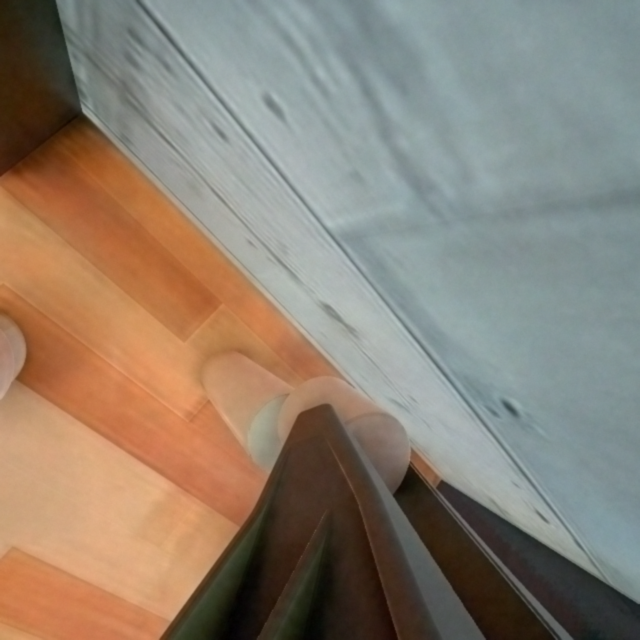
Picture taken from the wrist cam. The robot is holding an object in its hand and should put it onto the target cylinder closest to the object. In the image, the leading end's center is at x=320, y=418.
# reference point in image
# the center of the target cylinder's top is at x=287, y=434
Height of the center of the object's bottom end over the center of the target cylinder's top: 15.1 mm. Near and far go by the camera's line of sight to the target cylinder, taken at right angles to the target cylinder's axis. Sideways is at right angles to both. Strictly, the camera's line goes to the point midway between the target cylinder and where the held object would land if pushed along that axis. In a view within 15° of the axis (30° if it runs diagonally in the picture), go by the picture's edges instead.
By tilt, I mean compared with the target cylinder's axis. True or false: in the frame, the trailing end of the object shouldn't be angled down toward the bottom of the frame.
True
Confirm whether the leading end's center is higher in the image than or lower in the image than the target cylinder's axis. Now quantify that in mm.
10.8 mm higher
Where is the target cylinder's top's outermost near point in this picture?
x=258, y=410
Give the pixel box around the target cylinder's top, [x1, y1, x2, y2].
[247, 393, 324, 475]
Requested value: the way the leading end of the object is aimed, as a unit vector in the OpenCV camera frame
[-0.39, -0.18, 0.90]
